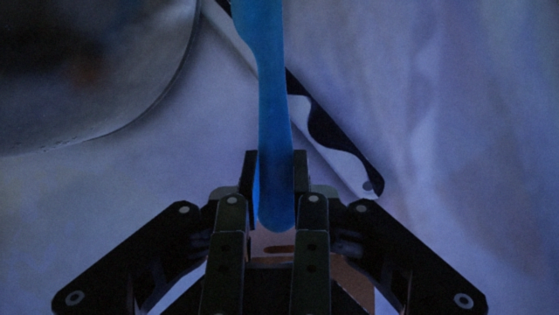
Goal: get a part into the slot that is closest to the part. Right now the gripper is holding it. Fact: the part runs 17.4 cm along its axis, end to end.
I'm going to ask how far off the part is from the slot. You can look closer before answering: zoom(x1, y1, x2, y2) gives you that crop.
zoom(210, 125, 400, 315)
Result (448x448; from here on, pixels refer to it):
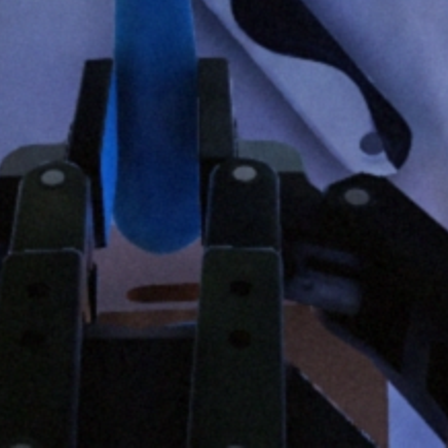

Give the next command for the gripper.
Tilt the part's rear end 4° farther from the camera, pivoting on its leading end. Move the part 3.2 mm right and 0.6 mm closer to the camera. Then guide it straight in.

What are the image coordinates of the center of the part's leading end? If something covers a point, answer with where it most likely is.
[162, 254]

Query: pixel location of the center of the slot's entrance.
[179, 292]

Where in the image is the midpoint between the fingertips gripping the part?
[158, 94]

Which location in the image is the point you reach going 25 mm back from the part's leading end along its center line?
[158, 150]

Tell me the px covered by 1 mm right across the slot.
4.3

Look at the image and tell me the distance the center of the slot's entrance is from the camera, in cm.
21.5 cm

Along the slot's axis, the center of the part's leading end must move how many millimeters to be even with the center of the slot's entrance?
9.2 mm

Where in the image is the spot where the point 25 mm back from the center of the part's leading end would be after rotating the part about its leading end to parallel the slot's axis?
[155, 148]

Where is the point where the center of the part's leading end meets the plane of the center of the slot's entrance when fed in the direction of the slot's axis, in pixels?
[165, 292]

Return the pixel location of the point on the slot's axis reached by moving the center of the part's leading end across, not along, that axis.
[176, 254]

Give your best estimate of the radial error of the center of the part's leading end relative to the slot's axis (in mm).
3.2
